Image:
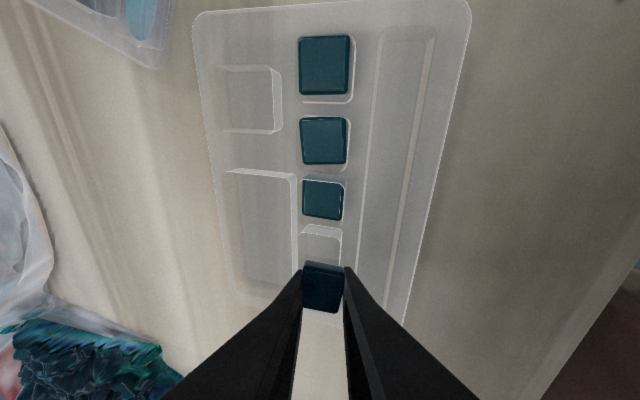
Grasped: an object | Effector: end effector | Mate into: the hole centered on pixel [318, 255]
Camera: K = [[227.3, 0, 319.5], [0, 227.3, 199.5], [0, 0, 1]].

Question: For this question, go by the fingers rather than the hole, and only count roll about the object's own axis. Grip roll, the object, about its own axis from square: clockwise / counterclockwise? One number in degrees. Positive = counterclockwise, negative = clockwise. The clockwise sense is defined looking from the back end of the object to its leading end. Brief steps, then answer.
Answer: Across its leading end, its midline runs from x=300, y=276 to x=340, y=285
Square in the fingers, that would run from x=300, y=280 to x=341, y=281
So it's rolled about 10° clockwise
Answer: -10

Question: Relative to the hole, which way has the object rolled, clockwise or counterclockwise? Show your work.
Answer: Across its leading end, its midline runs from x=300, y=276 to x=340, y=285
Matched to the hole, that would run from x=300, y=279 to x=341, y=282
So it's rolled about 8° clockwise
Answer: clockwise

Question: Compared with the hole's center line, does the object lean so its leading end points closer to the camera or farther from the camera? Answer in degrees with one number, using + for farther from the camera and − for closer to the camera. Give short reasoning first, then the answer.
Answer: Leading end at x=320, y=281
10 mm back along its center line: x=320, y=291
If it were straight, that would be at x=315, y=295
The difference has a component of 4.8 px closer to the camera
At about 1.65 px/mm, that's 4.8 / 1.65 = 2.9 mm
Its back end leans asin(2.9 / 10) = 17° that way, so its leading end points farther from the camera
Answer: +17

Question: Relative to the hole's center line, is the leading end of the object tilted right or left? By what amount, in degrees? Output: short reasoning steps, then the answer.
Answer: Leading end at x=320, y=281
10 mm back along its center line: x=320, y=291
If it were straight, that would be at x=315, y=295
The difference has a component of 3.3 px right
At about 2.24 px/mm, that's 3.3 / 2.24 = 1.5 mm
Its back end leans asin(1.5 / 10) = 9° that way, so its leading end points left
Answer: 9 degrees left

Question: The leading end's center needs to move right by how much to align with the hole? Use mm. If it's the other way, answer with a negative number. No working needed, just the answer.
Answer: -6.2

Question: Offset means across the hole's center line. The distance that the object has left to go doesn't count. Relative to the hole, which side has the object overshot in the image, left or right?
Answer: Right

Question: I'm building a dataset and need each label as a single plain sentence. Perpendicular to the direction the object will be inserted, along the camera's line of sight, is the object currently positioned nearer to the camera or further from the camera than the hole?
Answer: It is positioned further from the camera.

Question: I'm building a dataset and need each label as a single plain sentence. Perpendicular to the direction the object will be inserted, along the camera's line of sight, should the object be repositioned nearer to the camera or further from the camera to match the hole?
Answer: It should be repositioned nearer to the camera.

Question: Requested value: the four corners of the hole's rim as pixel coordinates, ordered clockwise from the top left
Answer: x=297, y=231, x=341, y=239, x=338, y=277, x=297, y=269

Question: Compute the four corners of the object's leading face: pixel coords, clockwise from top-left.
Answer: x=304, y=257, x=345, y=266, x=336, y=303, x=296, y=295

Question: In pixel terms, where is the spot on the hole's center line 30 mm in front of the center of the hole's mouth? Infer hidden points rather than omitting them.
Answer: x=298, y=298

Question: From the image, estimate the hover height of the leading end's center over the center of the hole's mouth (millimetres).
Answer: 7.4

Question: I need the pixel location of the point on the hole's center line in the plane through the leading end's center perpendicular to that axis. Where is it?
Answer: x=314, y=263

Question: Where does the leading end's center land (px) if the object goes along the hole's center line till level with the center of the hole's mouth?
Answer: x=324, y=271
